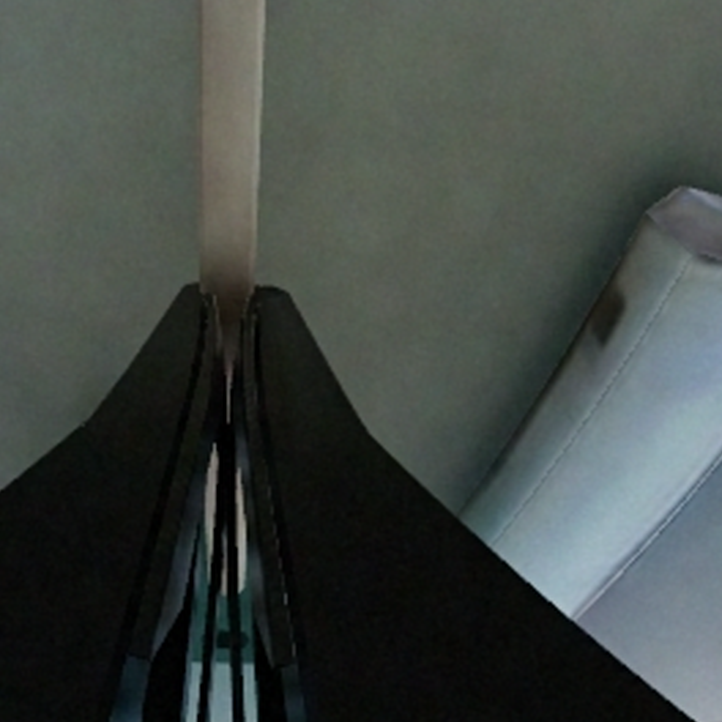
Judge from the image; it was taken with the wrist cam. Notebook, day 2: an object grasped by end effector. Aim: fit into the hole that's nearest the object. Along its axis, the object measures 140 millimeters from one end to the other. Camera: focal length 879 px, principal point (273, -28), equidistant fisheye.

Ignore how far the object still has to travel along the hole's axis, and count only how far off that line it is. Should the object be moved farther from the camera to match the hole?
No
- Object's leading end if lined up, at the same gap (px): (225, 617)

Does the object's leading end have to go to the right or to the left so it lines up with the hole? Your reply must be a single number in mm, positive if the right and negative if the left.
-0.1
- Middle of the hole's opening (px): (225, 639)
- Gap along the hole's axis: 9.1 mm
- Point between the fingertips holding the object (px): (226, 331)
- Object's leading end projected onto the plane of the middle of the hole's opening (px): (226, 615)
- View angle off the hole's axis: 26°

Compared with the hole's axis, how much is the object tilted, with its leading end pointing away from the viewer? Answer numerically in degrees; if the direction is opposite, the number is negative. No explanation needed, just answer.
4

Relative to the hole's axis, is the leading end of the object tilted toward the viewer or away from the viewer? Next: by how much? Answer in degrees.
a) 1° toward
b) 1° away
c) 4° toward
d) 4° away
d
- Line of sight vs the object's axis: 25°
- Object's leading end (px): (226, 592)
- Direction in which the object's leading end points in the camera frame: [-0.04, 0.91, 0.41]
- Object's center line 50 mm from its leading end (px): (226, 436)
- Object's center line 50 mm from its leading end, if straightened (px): (229, 415)
